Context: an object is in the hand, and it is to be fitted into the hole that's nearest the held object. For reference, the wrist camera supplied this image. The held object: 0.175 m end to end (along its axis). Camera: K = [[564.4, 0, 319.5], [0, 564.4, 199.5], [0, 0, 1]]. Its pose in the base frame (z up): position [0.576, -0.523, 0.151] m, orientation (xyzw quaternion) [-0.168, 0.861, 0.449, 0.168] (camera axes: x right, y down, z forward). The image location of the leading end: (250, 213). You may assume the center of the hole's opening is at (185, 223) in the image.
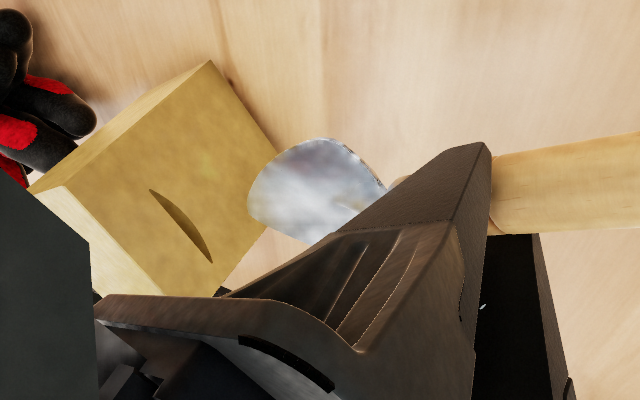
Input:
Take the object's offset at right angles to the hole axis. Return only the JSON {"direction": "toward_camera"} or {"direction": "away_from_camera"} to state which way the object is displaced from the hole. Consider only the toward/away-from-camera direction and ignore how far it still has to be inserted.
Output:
{"direction": "away_from_camera"}

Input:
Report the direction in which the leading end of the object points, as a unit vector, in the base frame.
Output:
[0.62, 0.78, -0.09]

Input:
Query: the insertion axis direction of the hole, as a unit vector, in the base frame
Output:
[0.67, 0.74, 0.00]

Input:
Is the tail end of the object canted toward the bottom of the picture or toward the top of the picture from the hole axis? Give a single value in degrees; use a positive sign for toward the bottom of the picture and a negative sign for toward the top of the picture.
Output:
1

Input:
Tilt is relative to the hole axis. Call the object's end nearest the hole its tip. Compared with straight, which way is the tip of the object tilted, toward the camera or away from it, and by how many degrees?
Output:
Away from the camera, 6°

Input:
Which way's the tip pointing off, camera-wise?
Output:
Away from the camera.

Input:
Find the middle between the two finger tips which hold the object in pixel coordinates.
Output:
(498, 180)

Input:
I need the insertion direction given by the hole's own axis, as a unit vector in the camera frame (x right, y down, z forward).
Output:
[-0.70, 0.11, 0.71]

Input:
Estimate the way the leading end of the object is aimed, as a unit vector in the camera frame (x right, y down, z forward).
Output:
[-0.62, 0.08, 0.78]

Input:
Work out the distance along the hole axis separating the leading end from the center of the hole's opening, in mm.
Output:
32

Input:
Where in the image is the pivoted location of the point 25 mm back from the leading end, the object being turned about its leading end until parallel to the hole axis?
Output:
(296, 206)

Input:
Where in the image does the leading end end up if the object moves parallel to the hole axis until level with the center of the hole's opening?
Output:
(201, 221)

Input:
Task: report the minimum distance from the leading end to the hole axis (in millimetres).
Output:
7
